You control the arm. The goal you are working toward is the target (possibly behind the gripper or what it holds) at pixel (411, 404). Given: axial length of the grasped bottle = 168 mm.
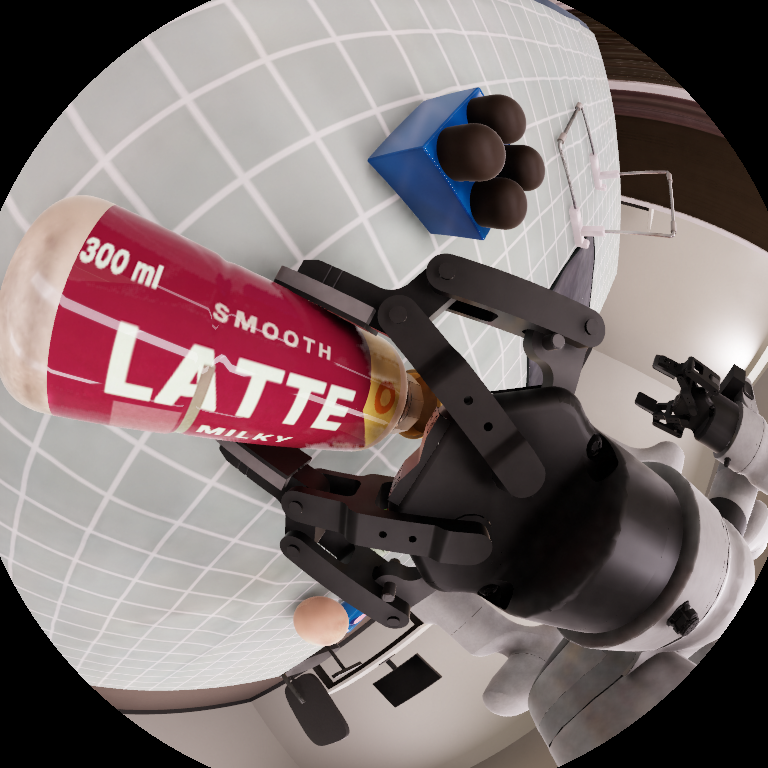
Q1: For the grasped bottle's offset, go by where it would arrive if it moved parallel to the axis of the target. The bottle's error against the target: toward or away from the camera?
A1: Away
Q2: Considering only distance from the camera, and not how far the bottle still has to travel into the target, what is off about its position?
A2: It is too far from the camera
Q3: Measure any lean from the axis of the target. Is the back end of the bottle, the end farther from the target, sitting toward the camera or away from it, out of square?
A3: Toward the camera
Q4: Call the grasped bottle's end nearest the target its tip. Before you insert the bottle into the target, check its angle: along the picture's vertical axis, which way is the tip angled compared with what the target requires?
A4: Down
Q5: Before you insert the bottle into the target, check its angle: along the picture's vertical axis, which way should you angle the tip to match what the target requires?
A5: Up
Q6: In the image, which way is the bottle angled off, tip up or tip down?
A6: Tip down
